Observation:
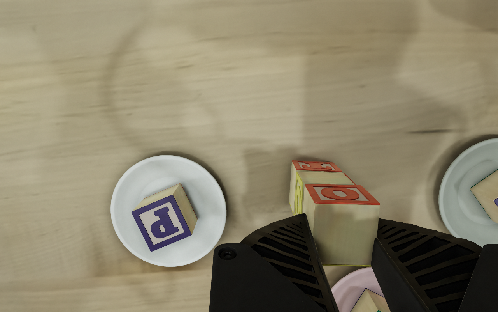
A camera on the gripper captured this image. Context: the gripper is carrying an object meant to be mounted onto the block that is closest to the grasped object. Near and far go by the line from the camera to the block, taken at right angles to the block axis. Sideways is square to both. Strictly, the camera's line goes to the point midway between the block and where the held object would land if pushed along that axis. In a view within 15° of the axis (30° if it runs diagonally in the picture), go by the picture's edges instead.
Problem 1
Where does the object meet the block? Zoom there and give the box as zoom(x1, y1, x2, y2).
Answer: zoom(260, 150, 380, 270)
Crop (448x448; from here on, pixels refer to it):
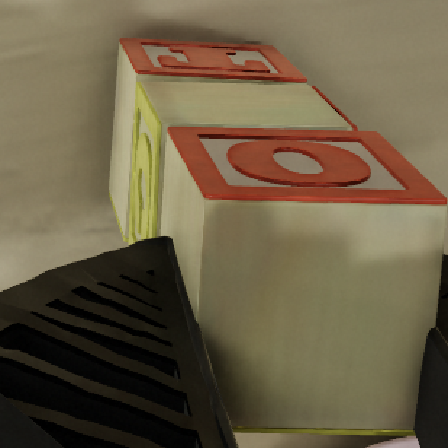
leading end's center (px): (264, 234)
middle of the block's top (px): (253, 218)
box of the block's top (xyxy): [150, 123, 358, 310]
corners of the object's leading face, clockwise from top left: (166, 125), (377, 130), (359, 338), (153, 334)
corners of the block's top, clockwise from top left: (159, 123), (358, 128), (344, 310), (150, 306)
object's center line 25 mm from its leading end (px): (309, 304)
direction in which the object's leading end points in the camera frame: [-0.02, -0.21, 0.98]
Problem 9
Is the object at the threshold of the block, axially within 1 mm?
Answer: no
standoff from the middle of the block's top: 19.1 mm
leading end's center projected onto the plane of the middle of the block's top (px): (239, 193)
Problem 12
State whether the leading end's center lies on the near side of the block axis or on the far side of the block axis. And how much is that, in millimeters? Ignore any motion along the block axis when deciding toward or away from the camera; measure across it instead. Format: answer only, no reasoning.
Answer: near side, 4.4 mm
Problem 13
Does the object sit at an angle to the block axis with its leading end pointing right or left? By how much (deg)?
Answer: 0 deg
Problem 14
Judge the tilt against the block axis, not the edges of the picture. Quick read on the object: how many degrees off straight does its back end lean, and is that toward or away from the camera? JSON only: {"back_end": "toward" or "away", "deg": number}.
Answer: {"back_end": "away", "deg": 2}
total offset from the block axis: 4.4 mm
